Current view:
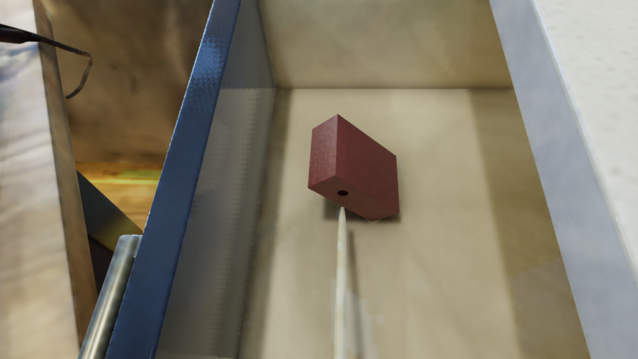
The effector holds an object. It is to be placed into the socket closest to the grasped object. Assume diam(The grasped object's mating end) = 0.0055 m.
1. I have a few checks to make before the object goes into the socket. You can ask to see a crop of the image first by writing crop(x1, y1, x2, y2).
crop(300, 150, 400, 250)
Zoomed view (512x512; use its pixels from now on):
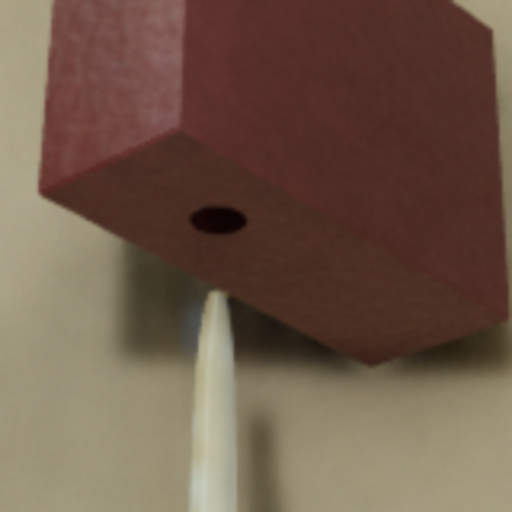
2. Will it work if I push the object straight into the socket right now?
No. Swing the object's tail end 23° further from the camera, pivoting on its leading end. Move the object 8.5 mm nearer to the camera. Then guide it straight in.
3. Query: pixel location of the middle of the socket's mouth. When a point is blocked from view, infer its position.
(218, 220)
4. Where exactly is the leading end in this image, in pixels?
(216, 294)
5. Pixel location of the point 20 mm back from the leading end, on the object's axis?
(214, 392)
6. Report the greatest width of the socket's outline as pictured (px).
58
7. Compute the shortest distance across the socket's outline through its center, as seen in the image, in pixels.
28
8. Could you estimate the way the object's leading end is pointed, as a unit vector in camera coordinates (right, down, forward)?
[0.06, -0.59, 0.80]
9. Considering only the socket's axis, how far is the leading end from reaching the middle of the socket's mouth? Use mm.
7.1 mm
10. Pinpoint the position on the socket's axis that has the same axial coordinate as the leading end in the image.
(217, 266)
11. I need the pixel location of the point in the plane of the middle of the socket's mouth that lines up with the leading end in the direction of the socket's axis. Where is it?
(217, 249)
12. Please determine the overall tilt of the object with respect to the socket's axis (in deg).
23
